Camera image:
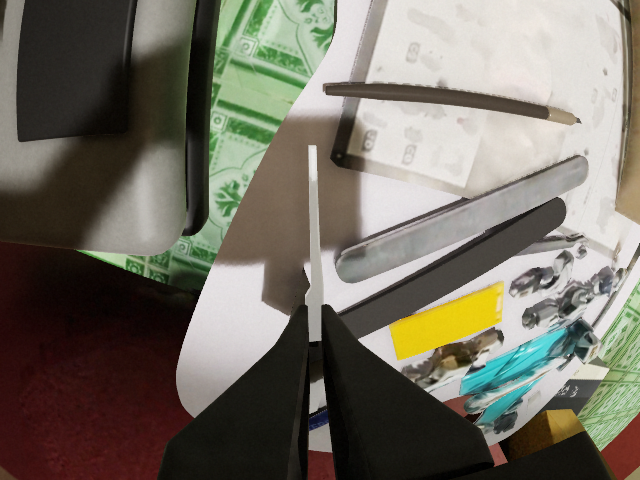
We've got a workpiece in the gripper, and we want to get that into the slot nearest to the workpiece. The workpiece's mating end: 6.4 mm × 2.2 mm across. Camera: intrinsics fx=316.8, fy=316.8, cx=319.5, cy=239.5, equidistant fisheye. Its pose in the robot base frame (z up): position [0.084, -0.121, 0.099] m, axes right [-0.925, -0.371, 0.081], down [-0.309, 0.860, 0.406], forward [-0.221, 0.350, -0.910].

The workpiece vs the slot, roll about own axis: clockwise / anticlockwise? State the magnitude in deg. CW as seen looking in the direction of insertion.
3.6 degrees anticlockwise
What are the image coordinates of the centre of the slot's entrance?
(309, 343)
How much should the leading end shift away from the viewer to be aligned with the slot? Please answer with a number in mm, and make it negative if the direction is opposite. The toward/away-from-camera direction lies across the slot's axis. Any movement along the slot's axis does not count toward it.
0
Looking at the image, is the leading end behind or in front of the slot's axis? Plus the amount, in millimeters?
0 mm
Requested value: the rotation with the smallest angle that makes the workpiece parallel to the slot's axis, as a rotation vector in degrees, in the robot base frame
[3, 1, -12]
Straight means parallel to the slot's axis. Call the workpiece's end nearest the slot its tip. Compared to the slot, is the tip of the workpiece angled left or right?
Right.
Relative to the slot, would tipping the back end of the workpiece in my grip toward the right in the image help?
Yes
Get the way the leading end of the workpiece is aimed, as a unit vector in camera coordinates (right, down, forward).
[0.02, 0.89, 0.45]
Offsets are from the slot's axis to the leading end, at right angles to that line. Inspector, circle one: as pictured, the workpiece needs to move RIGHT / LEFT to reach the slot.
Left
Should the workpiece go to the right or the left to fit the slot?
It should go to the left.
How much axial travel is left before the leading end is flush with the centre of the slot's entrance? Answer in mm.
3 mm
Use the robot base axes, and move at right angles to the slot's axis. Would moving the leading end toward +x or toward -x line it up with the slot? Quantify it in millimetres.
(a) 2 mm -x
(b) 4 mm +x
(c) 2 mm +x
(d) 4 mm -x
c
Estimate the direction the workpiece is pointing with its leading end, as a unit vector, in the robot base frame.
[-0.39, 0.92, -0.05]
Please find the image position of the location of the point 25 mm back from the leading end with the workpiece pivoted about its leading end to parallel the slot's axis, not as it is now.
(327, 285)
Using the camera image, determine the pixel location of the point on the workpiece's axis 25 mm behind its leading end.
(313, 286)
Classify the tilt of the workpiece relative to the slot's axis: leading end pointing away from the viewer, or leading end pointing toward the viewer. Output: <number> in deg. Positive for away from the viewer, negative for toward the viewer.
5.0
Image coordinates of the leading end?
(315, 340)
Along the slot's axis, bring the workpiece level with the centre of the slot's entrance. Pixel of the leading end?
(314, 345)
